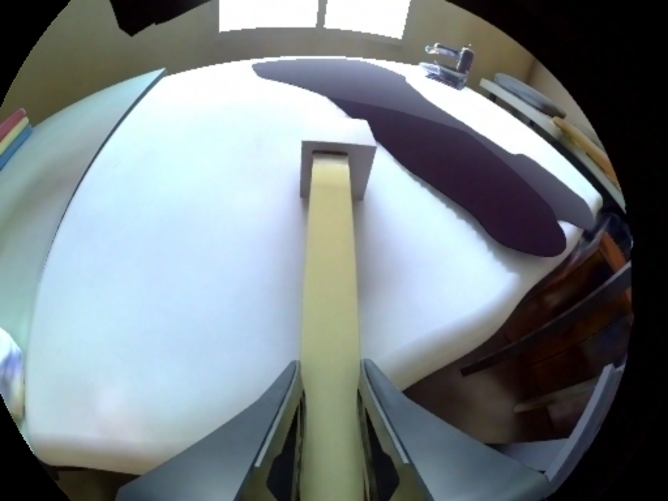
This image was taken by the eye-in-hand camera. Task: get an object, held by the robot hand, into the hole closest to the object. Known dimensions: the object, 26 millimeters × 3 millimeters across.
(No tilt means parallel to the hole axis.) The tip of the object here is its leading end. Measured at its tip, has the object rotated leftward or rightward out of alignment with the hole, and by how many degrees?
Rightward, 3°
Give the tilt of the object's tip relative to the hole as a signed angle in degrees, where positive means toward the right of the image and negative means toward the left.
+3°
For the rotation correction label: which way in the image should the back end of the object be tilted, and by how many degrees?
Right, 3°
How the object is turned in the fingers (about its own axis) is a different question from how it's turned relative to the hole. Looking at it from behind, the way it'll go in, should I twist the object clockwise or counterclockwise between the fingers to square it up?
counterclockwise
